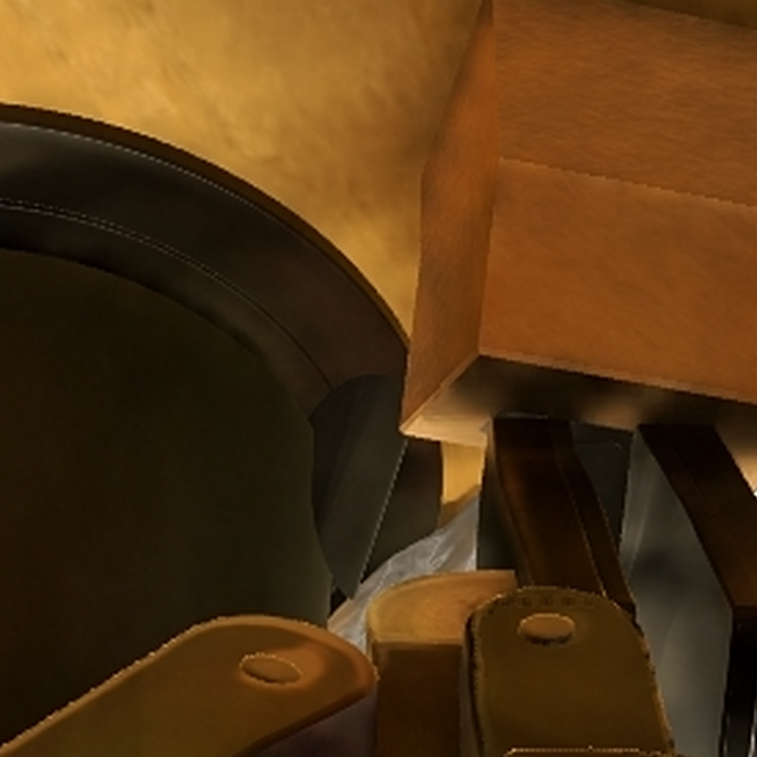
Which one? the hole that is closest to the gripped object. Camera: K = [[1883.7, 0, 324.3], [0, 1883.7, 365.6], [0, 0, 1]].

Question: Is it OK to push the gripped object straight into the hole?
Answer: Not yet. Tilt the gripped object's rear end 6.5° left, pivoting on its leading end. Twist it 19.2° clockwise, as seen from its rear end. Then slide it straight in.
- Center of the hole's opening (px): (580, 436)
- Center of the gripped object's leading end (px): (585, 442)
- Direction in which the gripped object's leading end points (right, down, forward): [0.02, -0.96, 0.28]
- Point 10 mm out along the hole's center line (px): (570, 540)

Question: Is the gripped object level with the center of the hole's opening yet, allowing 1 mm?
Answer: Yes
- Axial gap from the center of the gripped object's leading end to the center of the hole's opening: 0.001 m
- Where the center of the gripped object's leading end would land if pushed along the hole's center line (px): (585, 436)
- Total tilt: 6.5°
